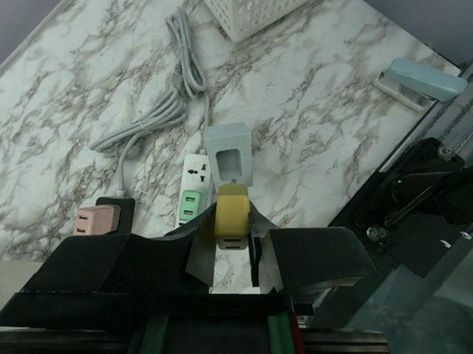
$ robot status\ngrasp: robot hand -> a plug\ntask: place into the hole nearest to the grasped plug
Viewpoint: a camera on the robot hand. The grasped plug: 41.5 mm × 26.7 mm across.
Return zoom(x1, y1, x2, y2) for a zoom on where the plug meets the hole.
zoom(150, 100, 310, 260)
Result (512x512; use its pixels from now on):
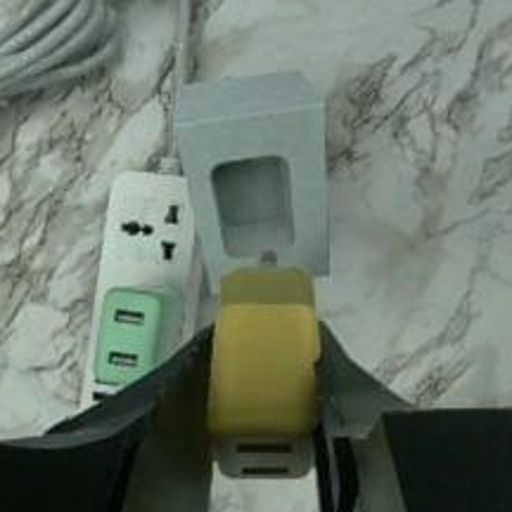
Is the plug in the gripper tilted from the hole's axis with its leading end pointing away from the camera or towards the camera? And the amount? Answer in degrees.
Towards, 12.2°
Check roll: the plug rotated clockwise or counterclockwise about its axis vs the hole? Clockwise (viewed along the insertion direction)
Clockwise
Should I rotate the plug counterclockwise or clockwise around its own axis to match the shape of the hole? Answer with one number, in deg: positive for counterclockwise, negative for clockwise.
5.6
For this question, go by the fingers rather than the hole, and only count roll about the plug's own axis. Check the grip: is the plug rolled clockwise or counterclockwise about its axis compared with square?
Clockwise
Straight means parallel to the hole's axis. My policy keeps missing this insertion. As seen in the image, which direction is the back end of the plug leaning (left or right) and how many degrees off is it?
Left, 10.3 degrees
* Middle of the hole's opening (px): (254,210)
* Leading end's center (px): (267,263)
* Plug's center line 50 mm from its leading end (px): (265,411)
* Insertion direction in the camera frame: [-0.15, -0.57, 0.81]
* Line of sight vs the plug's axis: 51.0°
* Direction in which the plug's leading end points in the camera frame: [-0.01, -0.75, 0.66]
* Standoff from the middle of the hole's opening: 0.0357 m
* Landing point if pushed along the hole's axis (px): (254,210)
